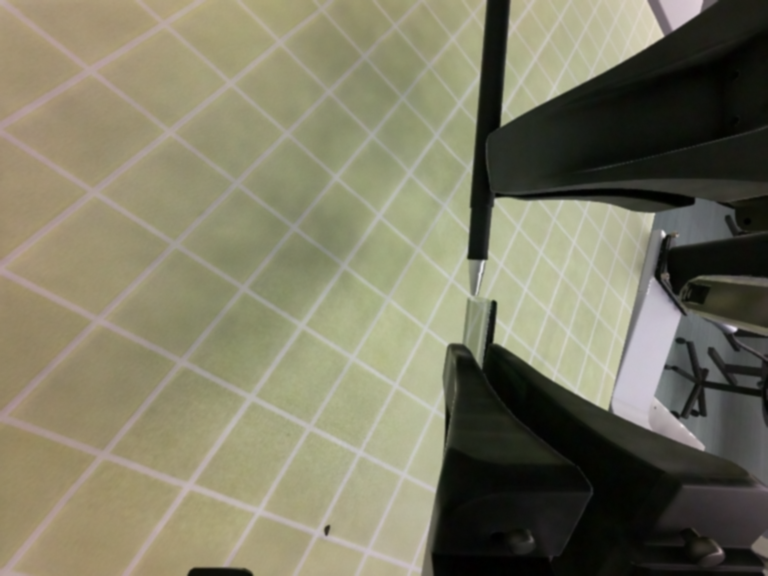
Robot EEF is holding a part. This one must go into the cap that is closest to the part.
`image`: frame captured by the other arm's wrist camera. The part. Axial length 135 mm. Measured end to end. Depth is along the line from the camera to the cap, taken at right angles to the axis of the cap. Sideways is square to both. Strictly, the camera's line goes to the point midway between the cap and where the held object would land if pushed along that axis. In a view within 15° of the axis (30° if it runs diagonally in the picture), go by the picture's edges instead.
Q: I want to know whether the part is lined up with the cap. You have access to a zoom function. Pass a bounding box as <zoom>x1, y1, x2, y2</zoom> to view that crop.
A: <zoom>430, 220, 530, 320</zoom>
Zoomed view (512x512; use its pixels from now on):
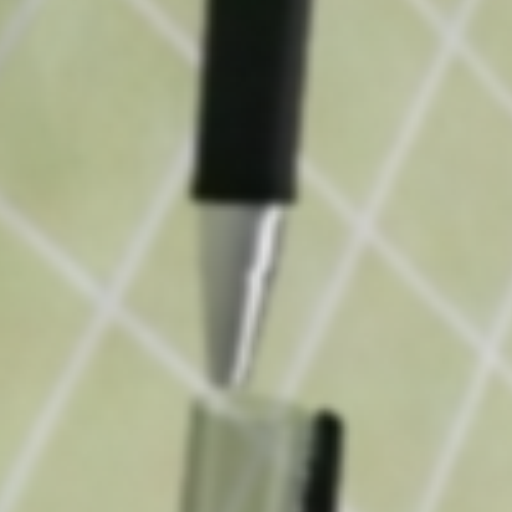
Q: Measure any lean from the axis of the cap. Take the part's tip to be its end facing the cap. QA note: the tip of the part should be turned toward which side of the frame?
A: Left
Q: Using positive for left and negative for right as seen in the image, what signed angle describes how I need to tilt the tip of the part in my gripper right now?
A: 2°
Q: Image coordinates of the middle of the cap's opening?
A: (250, 407)
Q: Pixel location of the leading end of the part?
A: (226, 387)
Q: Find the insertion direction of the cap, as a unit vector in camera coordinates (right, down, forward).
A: [-0.04, 0.97, 0.22]
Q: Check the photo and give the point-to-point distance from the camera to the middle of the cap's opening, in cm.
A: 11.9 cm
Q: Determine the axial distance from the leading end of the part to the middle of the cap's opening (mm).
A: 1 mm
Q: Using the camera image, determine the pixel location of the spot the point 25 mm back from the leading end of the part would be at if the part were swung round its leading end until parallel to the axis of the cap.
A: (264, 84)
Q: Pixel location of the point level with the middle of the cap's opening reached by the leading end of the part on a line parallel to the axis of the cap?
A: (224, 404)
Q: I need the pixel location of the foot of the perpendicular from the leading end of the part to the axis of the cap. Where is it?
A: (252, 389)
